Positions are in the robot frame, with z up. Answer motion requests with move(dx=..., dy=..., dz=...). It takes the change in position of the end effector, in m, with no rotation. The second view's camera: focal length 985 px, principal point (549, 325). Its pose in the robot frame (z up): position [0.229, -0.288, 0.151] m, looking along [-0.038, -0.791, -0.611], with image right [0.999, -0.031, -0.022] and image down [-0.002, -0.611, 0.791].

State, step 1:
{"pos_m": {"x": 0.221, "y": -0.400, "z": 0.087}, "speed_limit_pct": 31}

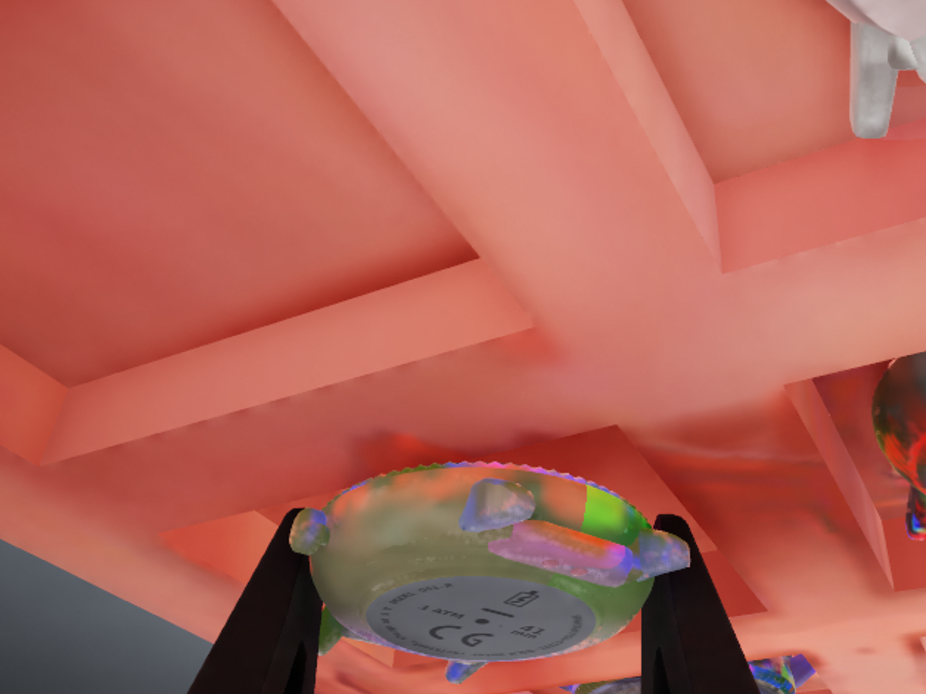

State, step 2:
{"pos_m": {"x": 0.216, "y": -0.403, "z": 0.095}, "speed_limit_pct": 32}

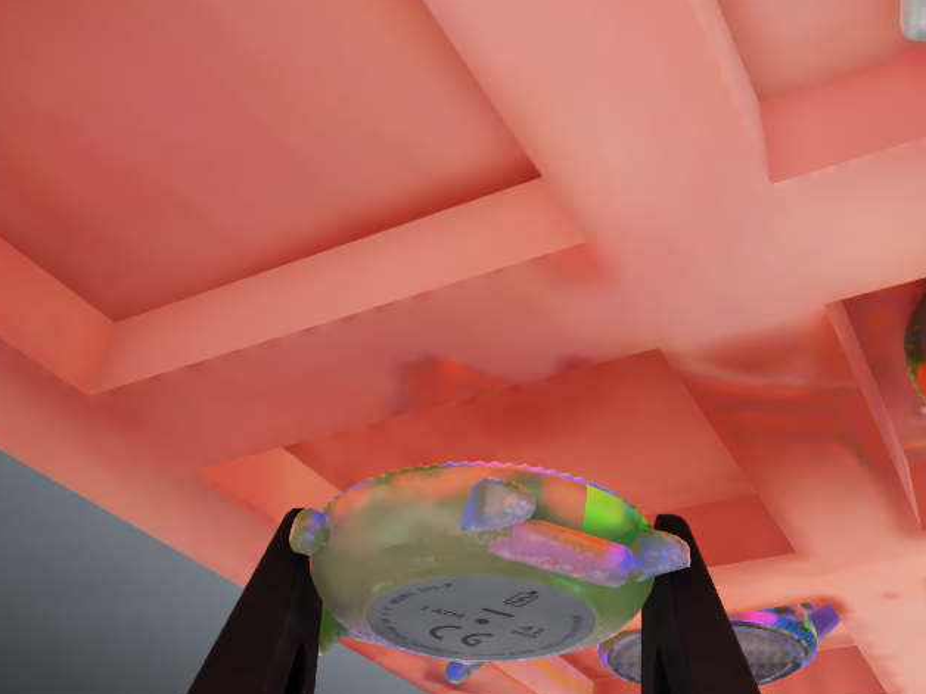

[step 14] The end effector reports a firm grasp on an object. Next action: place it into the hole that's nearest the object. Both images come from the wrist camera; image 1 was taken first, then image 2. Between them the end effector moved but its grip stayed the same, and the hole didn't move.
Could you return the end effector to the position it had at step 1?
move(dx=0.005, dy=0.003, dz=-0.008)
